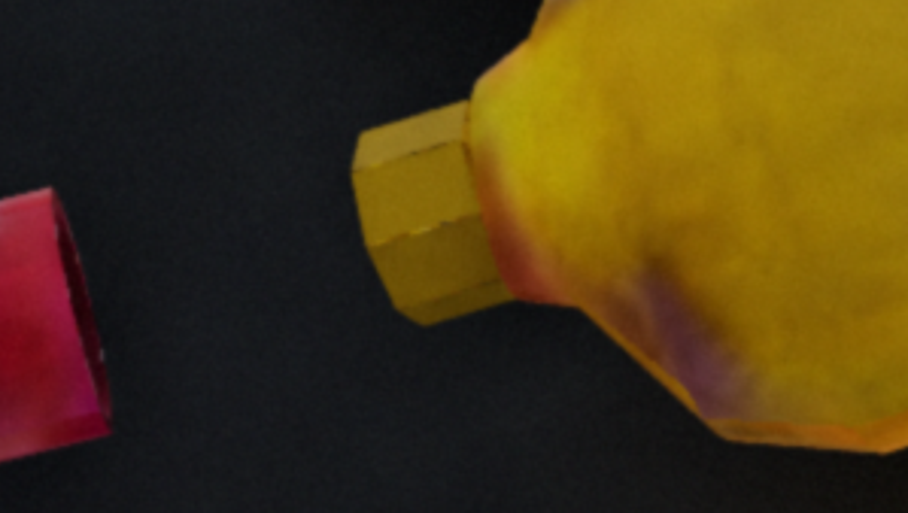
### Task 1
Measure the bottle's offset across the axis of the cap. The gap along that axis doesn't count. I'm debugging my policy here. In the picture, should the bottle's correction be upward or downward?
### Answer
Downward
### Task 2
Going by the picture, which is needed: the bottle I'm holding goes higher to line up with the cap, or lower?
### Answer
lower
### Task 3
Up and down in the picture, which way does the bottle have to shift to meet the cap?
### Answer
Down
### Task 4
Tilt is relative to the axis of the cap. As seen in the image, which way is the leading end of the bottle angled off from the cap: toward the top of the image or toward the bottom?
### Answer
bottom
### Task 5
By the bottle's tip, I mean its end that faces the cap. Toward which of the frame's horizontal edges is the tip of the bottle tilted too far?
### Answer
Toward the bottom edge
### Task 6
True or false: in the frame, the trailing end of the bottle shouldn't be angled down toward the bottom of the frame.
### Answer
False
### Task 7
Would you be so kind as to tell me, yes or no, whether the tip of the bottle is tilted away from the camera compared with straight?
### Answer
Yes
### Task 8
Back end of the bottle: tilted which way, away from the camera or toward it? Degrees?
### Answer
Toward the camera, 15°
